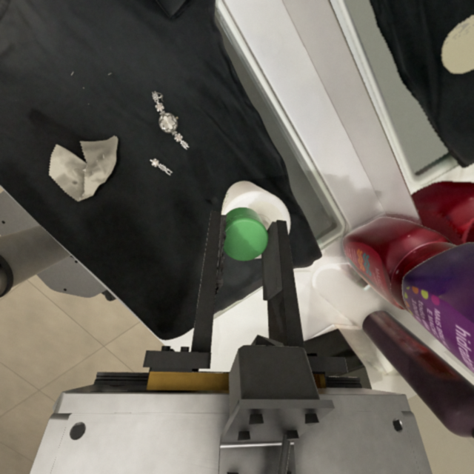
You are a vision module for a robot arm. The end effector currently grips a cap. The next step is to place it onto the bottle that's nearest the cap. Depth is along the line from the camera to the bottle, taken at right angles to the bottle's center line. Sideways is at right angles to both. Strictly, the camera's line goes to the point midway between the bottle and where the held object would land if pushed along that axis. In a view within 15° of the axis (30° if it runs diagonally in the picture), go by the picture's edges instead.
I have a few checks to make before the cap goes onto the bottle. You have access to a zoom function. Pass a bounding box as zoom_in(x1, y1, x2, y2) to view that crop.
zoom_in(180, 170, 290, 280)
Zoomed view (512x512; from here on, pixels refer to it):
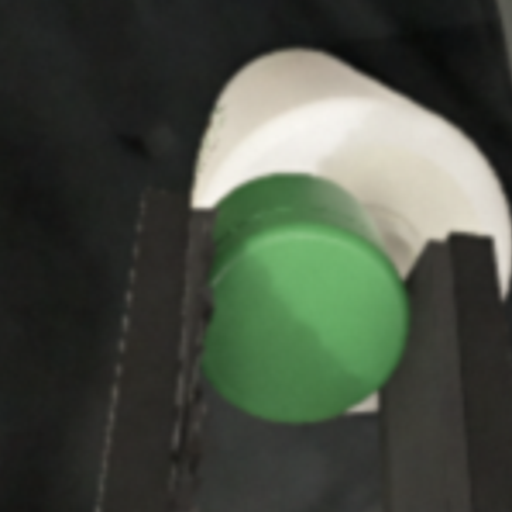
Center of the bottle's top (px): (366, 286)
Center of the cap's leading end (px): (286, 263)
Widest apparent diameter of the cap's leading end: 192 px
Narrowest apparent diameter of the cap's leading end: 177 px
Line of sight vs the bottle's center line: 18 degrees
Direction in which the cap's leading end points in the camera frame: [-0.07, -0.42, 0.90]
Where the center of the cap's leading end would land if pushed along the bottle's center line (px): (279, 241)
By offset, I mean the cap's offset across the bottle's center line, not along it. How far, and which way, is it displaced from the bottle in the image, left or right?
11.4 mm left
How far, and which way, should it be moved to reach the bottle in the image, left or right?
11.4 mm right
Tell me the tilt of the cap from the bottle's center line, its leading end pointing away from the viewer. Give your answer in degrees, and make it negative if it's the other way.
-8
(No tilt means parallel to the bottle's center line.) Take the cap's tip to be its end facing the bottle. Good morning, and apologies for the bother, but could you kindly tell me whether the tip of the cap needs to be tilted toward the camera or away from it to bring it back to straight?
Away
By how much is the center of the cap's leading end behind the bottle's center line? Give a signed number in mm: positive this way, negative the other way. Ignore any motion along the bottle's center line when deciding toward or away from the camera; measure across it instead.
-14.5
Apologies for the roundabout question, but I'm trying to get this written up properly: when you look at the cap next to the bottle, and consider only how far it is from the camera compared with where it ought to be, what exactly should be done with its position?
Move it farther from the camera
